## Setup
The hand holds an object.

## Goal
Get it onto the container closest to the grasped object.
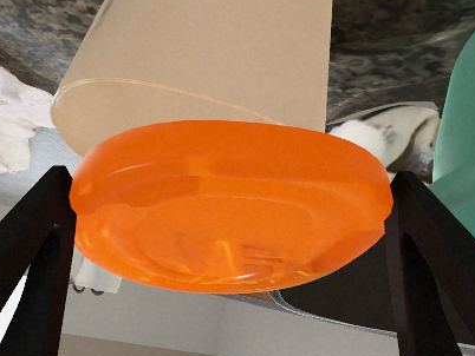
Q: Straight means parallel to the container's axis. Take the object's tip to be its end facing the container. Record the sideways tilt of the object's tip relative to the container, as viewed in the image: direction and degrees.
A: Left, 10°

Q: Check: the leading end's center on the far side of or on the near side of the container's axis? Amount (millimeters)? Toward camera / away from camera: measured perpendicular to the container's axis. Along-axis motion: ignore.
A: 2.8 mm to the far side

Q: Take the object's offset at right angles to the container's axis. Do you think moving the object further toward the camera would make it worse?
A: No

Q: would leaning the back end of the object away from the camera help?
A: yes
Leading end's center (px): [215, 226]
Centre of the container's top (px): [178, 166]
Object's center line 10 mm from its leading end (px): [214, 253]
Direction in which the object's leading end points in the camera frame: [0.04, -0.86, 0.50]
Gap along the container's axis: 18.2 mm
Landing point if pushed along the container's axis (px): [226, 180]
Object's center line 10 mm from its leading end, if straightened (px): [209, 254]
